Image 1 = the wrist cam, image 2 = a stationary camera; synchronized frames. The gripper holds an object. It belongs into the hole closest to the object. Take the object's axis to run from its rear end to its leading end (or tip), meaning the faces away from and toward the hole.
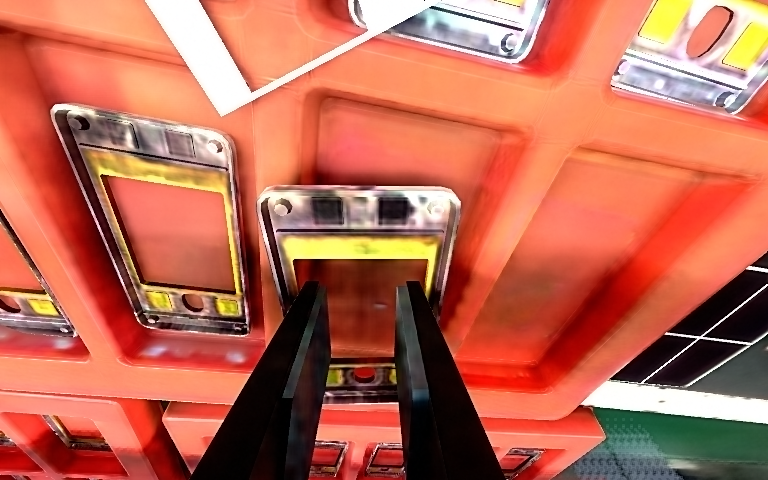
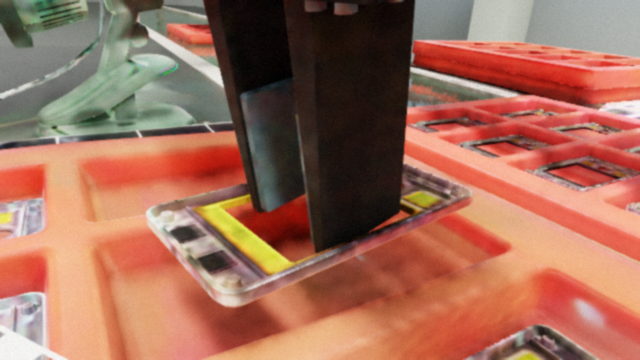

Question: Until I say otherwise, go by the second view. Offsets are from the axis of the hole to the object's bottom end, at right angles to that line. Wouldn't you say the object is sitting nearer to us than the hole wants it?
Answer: Yes

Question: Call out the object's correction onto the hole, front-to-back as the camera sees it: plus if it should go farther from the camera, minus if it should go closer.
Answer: +5 mm

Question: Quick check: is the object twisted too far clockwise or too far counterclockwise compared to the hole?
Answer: counterclockwise

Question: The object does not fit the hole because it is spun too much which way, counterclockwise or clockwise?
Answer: counterclockwise

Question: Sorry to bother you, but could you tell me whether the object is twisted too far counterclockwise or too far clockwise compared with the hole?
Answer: Counterclockwise

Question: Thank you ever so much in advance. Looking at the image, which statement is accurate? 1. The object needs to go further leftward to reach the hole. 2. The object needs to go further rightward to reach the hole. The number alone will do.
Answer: 1
